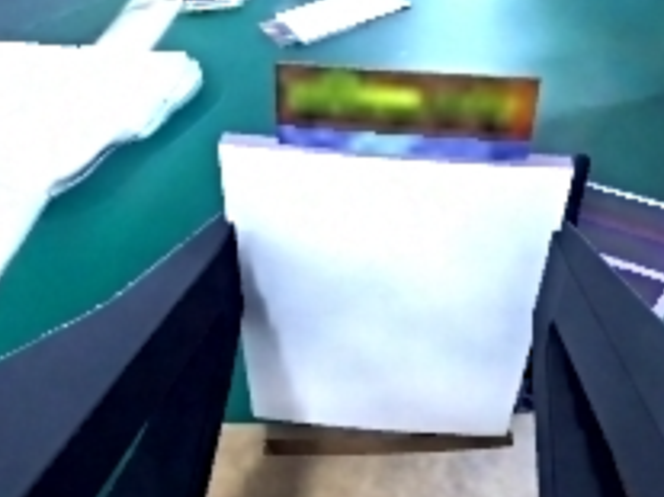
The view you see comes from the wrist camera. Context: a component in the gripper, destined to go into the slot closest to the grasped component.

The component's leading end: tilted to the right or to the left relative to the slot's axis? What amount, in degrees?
left, 9.7°
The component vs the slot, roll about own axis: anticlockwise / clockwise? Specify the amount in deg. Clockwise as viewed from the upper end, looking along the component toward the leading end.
clockwise, 0.2°
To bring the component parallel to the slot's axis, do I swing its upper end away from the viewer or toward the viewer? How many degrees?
away, 8.8°
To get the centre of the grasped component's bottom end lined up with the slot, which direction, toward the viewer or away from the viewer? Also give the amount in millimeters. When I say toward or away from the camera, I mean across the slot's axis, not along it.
0 mm
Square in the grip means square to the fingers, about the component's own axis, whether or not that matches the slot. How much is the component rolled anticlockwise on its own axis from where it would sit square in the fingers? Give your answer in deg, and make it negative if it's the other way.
-0.1
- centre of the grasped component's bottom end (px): (379, 424)
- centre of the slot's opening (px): (385, 446)
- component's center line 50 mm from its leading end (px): (394, 231)
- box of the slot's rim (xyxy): [262, 430, 513, 454]
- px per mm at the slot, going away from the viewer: 4.2
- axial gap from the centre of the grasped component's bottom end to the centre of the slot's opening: 7 mm
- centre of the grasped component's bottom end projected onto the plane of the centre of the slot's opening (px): (385, 444)
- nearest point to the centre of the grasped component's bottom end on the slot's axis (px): (380, 425)
